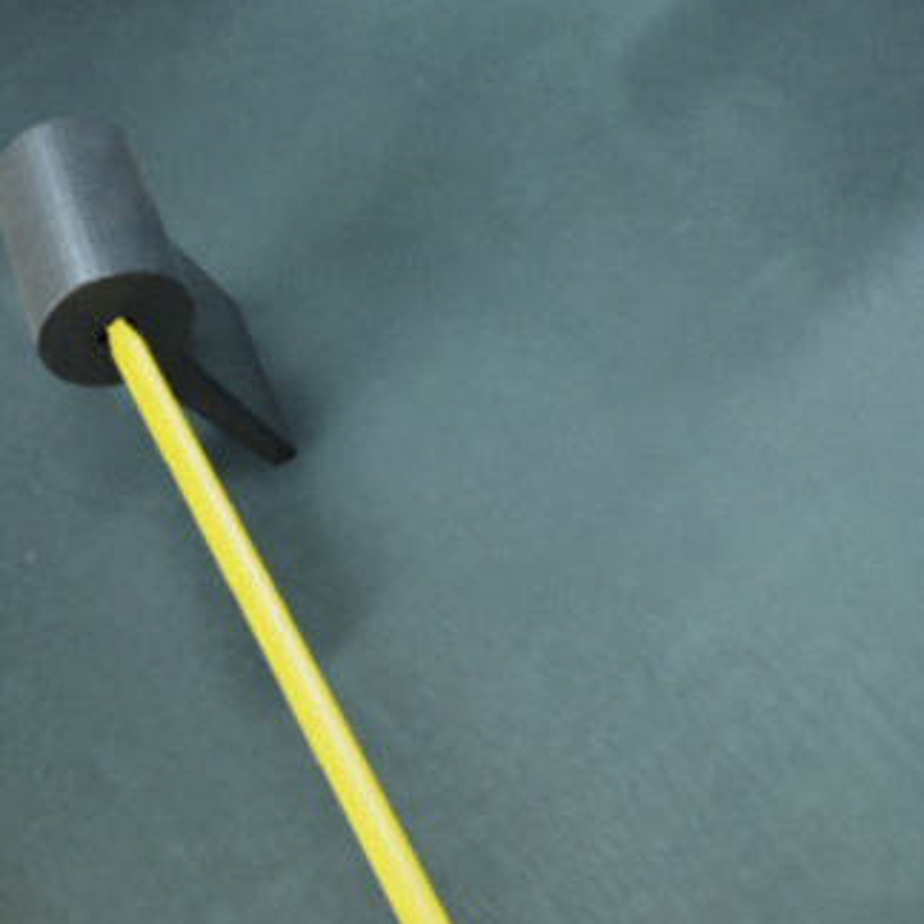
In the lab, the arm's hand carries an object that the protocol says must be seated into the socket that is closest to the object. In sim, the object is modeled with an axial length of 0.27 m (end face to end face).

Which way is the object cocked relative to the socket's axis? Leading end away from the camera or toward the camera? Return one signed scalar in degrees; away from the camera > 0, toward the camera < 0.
1
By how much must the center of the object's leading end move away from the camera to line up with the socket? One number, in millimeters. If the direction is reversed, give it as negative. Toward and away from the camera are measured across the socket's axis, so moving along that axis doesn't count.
6.7
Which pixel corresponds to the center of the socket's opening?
x=116, y=331
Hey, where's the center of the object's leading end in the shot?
x=114, y=323
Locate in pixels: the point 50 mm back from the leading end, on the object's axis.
x=208, y=503
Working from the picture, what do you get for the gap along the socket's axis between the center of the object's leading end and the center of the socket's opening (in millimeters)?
4.1 mm
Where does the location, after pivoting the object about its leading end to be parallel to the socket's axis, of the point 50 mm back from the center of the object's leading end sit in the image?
x=180, y=518
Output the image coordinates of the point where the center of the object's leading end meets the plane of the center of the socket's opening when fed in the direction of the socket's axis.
x=109, y=309
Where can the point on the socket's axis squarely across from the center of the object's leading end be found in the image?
x=121, y=345
